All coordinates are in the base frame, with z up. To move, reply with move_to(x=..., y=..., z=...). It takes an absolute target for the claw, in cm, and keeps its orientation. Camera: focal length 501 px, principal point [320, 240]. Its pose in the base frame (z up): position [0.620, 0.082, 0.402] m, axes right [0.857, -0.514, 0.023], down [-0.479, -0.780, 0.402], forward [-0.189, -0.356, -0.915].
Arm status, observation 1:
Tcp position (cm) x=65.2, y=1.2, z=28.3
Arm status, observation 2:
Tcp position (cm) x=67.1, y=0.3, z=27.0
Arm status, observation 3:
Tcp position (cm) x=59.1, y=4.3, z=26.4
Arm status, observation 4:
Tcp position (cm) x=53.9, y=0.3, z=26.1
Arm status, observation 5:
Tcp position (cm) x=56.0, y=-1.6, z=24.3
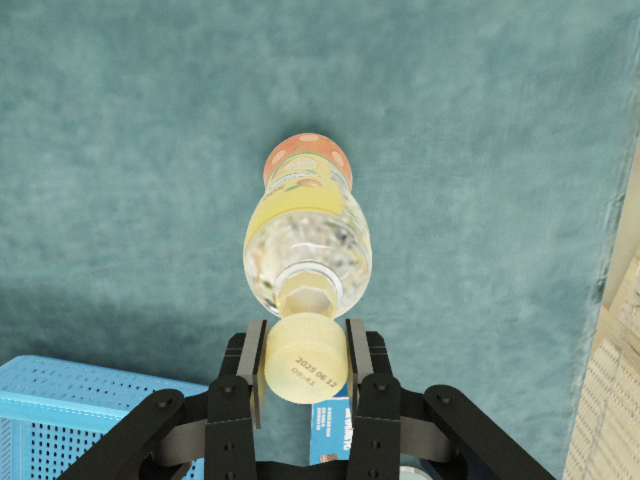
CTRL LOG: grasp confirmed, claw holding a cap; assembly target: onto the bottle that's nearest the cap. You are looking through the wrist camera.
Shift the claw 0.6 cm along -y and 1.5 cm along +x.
move_to(x=57.5, y=-2.2, z=24.3)
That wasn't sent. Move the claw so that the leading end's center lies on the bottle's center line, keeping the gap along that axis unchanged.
move_to(x=56.1, y=-1.6, z=24.3)
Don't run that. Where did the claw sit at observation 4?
x=53.9, y=0.3, z=26.1
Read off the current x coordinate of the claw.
56.0 cm
